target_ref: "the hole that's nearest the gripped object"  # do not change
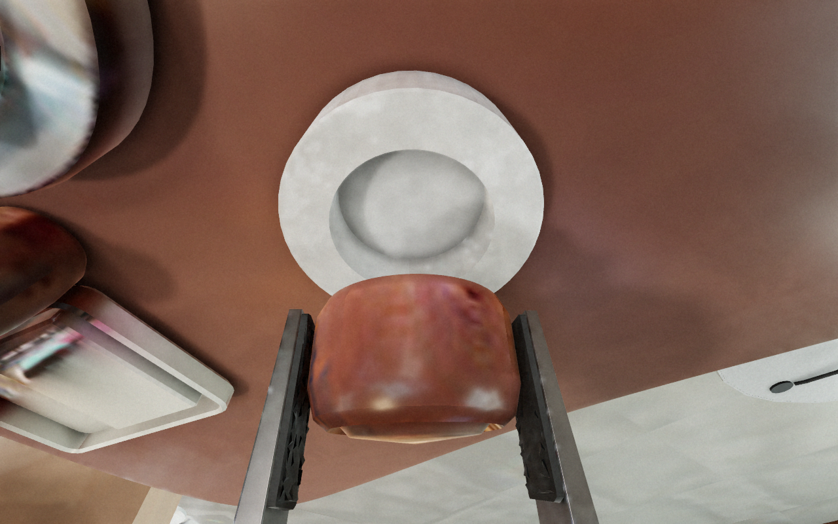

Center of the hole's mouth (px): (412, 230)
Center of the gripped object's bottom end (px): (413, 313)
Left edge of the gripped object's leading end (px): (325, 315)
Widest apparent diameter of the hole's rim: 166 px
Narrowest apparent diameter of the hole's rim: 140 px
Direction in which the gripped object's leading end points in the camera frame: [-0.02, -0.87, 0.50]
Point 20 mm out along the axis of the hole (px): (412, 257)
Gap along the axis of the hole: 40.9 mm
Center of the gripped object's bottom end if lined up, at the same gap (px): (413, 294)
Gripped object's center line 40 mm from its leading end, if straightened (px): (415, 419)
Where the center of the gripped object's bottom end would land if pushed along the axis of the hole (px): (412, 248)

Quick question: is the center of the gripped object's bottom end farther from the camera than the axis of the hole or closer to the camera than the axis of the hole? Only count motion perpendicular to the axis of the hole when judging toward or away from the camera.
Farther

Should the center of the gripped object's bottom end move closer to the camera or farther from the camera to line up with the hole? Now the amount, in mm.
Closer, 9.7 mm

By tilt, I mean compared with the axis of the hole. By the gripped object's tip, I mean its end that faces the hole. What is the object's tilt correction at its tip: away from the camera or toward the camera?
The tip needs 22.1° away from the camera.

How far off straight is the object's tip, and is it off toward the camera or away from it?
22.1°, toward the camera
